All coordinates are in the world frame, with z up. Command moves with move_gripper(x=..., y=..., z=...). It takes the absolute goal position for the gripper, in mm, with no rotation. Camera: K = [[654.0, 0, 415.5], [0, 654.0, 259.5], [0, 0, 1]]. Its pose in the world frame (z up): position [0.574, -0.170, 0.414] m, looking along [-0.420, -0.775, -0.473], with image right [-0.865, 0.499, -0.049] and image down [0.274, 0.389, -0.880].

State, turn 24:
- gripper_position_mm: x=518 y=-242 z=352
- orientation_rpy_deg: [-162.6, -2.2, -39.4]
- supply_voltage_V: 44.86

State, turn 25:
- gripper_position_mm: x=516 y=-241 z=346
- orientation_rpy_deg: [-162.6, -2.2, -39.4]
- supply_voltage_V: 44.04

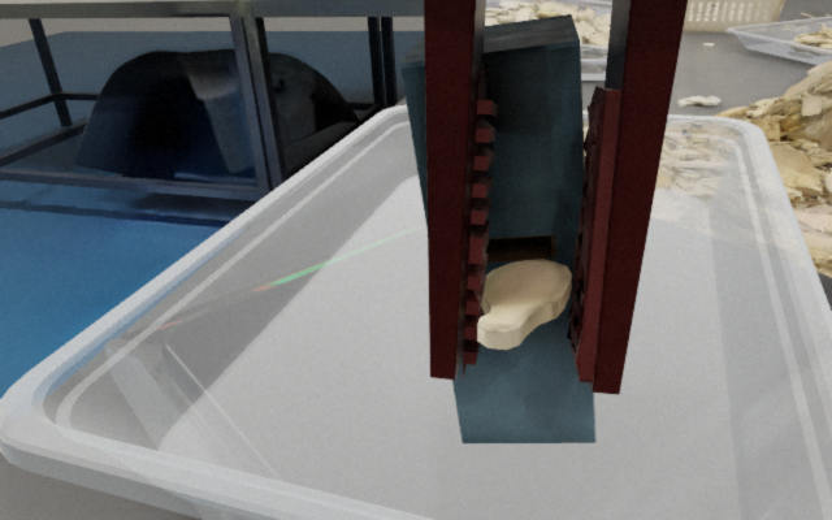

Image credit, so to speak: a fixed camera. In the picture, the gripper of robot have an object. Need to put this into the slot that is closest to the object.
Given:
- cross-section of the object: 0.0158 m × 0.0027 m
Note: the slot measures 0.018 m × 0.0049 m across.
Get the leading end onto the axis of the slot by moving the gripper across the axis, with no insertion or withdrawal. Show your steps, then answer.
Now at x=516 y=-241 z=346
Move by x=4 y=-3 z=2
x: 516 + 4 = 520
y: -241 - 3 = -244
z: 346 + 2 = 348
=> move_gripper(x=520, y=-244, z=348)

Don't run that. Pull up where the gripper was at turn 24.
x=518 y=-242 z=352
